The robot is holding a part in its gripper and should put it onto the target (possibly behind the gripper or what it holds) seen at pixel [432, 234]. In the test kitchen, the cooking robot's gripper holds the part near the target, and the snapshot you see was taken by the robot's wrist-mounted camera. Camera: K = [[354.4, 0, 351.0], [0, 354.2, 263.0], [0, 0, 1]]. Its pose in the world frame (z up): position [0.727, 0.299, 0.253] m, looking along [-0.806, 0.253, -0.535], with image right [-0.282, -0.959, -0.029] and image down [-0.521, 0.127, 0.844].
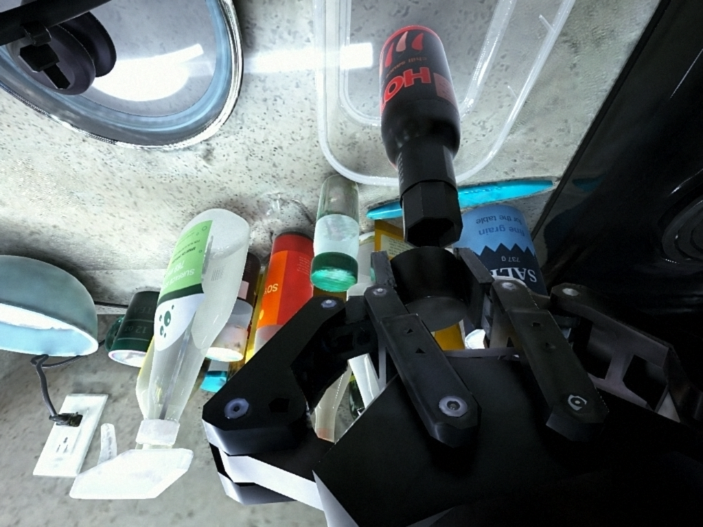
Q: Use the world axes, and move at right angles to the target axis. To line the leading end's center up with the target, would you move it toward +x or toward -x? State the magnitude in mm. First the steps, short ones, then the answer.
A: Move to the right ≈ 7.7 mm, along [-0.05, -1.00, 0.00]
Move further from the camera ≈ -2.6 mm, along [-1.00, 0.05, 0.00]
x: 7.7 × -0.05 + -2.6 × -1.0 = 2.2 mm
=> +x, 2.2 mm
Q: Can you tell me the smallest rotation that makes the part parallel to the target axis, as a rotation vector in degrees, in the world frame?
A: [-5, -4, 0]
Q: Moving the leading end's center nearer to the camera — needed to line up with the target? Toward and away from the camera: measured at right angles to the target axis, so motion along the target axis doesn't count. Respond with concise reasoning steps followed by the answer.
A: Leading end at (419,269), target at (432,234)
Gap along the axis ≈ 17.4 mm
Pushed straight on, it lands at (417,239)
Its miss has a component of 3.1 px further from the camera
Scale that way ≈ 1.2 px/mm
Offset = 3.1 / 1.2 = 2.6 mm
=> Yes
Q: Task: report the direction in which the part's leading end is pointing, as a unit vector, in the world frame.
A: [-0.07, 0.09, -0.99]
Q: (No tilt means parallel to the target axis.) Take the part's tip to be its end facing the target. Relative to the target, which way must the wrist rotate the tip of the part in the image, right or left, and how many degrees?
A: Right, 5 degrees
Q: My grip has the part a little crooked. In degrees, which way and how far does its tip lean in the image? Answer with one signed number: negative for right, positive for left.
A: 5°
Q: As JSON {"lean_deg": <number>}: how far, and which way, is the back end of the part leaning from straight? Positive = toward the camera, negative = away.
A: {"lean_deg": 4}
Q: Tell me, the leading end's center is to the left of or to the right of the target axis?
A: Left
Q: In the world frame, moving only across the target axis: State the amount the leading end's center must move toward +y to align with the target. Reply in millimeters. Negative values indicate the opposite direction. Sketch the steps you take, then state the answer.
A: Move to the right ≈ 7.7 mm, along [-0.05, -1.00, 0.00]
Move further from the camera ≈ -2.6 mm, along [-1.00, 0.05, 0.00]
y: 7.7 × -1.0 + -2.6 × 0.05 = -7.8 mm
=> -7.8
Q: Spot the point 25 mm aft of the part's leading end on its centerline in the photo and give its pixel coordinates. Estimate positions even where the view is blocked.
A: (429,315)
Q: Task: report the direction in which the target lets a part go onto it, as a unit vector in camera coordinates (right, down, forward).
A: [0.03, -0.84, 0.54]
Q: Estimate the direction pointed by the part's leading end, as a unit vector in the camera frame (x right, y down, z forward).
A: [-0.04, -0.79, 0.61]
